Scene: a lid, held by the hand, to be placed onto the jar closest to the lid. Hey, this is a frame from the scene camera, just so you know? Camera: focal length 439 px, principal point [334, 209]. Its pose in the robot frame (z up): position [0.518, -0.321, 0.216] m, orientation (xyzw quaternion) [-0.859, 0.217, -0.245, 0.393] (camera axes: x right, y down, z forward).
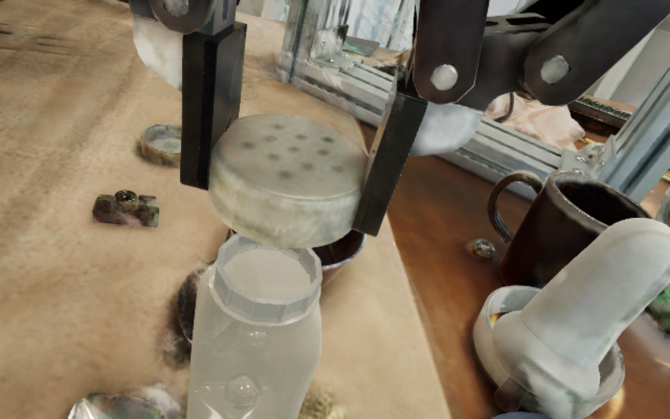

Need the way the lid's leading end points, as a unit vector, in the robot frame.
[0.03, 0.01, -1.00]
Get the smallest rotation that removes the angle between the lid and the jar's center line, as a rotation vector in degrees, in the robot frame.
[0, 1, 0]
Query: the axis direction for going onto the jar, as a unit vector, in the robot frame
[0.00, 0.00, -1.00]
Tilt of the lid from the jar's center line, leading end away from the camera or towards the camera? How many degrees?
1° away
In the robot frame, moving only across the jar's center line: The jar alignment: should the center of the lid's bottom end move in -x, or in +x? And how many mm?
5 mm +x
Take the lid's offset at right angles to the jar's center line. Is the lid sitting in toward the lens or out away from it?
in
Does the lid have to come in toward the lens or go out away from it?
out
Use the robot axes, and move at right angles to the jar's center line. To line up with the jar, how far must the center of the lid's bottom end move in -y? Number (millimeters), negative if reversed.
-6
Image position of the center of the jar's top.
[270, 263]
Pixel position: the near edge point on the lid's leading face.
[273, 249]
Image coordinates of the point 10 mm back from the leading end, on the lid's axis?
[291, 169]
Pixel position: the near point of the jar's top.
[261, 303]
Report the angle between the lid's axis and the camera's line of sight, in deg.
54
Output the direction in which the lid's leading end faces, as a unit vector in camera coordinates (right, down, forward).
[-0.23, 0.77, 0.59]
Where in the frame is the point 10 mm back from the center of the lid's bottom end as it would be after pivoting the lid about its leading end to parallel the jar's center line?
[292, 169]
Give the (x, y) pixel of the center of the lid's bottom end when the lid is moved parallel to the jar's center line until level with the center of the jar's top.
[266, 280]
